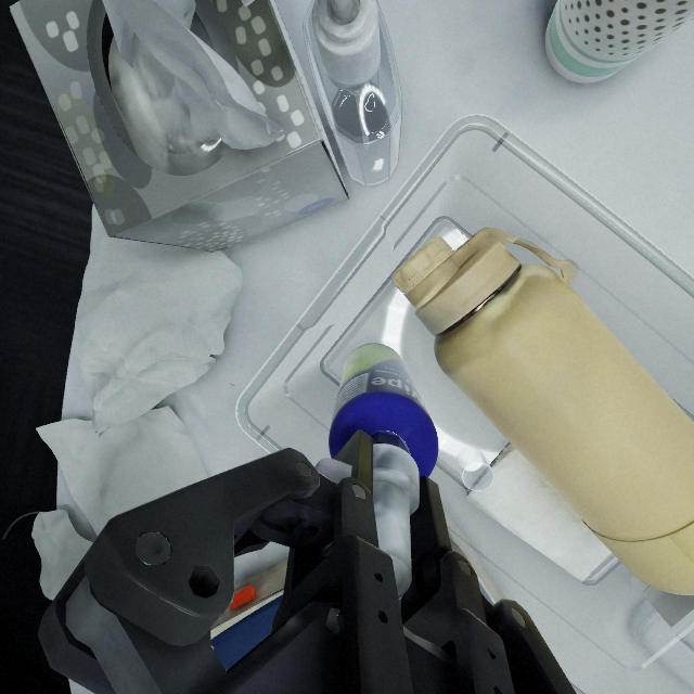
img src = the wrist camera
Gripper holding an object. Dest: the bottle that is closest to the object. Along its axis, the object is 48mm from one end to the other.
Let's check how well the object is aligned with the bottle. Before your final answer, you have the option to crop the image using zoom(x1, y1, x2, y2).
zoom(300, 400, 440, 540)
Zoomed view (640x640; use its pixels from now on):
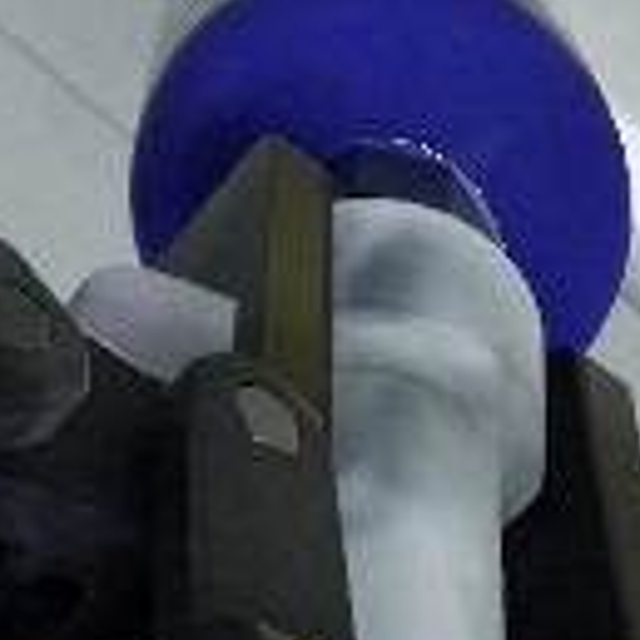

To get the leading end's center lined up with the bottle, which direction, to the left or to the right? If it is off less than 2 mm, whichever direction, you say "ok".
ok

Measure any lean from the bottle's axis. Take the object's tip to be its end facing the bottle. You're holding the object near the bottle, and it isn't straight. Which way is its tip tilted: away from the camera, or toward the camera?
toward

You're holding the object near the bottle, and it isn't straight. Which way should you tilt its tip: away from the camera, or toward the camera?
away

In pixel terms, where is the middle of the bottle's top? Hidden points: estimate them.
(376, 309)

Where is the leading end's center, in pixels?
(381, 331)

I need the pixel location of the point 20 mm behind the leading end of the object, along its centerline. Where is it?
(367, 494)

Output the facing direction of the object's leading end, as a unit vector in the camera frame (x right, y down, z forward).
[0.14, -0.36, 0.92]

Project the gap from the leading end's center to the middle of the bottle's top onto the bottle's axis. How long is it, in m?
0.004 m

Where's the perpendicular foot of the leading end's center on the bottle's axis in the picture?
(375, 332)

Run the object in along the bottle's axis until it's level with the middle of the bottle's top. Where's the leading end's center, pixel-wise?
(382, 308)

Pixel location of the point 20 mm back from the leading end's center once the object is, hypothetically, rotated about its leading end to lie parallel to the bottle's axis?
(374, 448)
